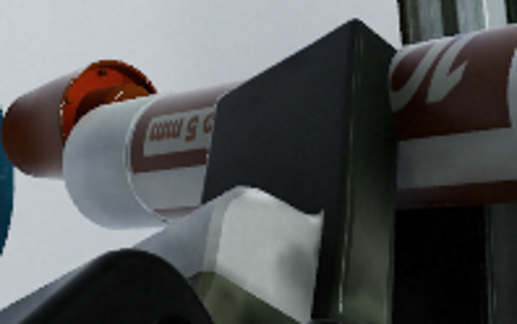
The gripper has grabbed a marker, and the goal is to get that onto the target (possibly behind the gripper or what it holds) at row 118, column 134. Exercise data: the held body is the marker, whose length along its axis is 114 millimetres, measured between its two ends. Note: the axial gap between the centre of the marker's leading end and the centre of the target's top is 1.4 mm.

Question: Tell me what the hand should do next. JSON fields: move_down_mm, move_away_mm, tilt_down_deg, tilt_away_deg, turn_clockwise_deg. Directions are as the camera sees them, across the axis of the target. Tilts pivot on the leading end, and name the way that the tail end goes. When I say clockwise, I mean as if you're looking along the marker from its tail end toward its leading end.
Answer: {"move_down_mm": -6.6, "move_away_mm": 5.3, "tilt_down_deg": 0, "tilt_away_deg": 1, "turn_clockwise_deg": 0}
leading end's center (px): [116, 166]
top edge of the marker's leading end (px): [107, 104]
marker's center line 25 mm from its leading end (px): [219, 153]
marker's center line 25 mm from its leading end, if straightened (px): [222, 153]
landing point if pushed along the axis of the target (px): [111, 167]
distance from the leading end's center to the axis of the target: 8.5 mm
